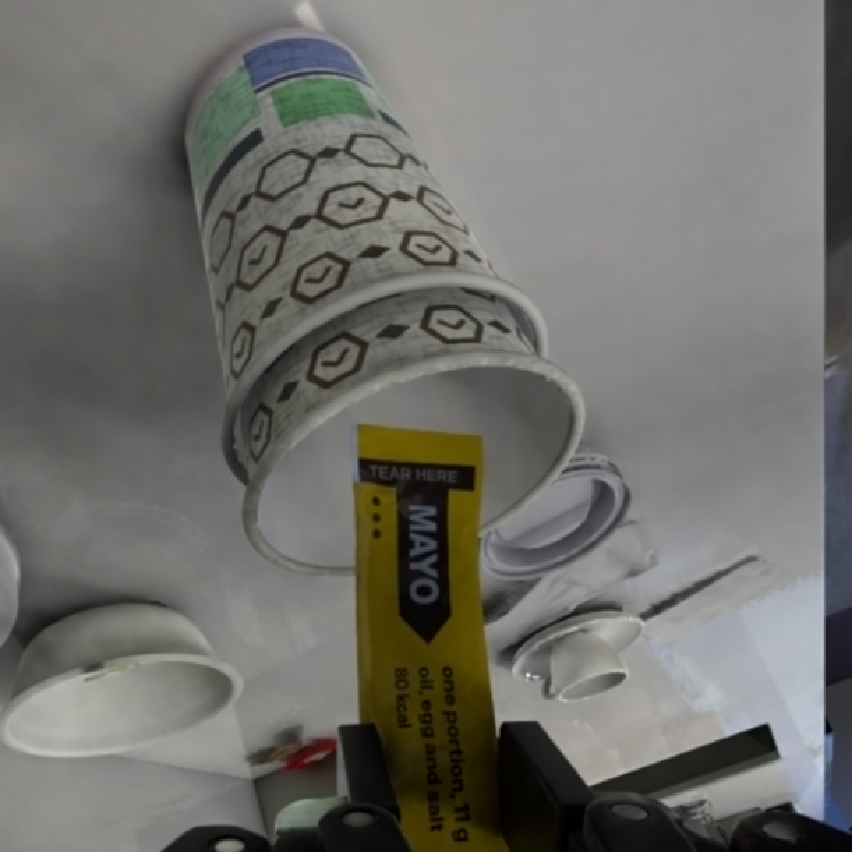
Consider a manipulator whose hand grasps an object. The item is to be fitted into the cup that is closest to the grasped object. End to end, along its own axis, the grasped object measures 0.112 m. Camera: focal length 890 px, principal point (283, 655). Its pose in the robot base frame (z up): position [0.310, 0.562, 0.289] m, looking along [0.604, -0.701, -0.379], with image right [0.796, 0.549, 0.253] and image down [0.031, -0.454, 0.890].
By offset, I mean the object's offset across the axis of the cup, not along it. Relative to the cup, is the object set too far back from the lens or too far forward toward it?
Too far forward toward the lens, 33 mm.
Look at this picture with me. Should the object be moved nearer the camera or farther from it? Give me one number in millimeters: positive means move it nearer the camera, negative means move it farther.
-33 mm
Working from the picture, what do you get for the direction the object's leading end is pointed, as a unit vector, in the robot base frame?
[0.17, 0.20, -0.97]
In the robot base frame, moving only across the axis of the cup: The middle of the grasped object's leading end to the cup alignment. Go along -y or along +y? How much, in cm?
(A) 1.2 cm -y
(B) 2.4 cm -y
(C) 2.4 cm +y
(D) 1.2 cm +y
B
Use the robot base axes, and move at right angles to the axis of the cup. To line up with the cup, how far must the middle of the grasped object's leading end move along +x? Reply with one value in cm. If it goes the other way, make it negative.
+2.3
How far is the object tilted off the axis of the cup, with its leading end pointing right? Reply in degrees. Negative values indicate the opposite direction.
+15
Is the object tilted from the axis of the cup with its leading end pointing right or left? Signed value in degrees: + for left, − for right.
-15
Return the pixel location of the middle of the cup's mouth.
(412, 484)
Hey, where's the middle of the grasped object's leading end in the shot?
(416, 428)
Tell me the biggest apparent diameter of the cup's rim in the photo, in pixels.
337
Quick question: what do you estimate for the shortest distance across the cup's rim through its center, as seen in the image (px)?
167
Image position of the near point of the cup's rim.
(375, 393)
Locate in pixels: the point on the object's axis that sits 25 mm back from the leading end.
(422, 530)
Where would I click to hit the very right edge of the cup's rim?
(573, 418)
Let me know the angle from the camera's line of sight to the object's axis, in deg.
57
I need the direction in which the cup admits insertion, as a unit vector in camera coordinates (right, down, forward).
[-0.25, -0.89, 0.38]
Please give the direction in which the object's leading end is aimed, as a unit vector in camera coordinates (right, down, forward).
[0.00, -0.95, 0.32]
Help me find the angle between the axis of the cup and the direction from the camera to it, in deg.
60
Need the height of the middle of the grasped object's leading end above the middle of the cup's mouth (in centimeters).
0.6
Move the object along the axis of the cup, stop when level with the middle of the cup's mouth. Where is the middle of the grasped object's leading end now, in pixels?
(408, 407)
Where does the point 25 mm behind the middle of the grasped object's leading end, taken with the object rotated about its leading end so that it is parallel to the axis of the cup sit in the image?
(453, 522)
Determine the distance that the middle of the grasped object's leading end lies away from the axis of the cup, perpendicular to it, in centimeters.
3.3
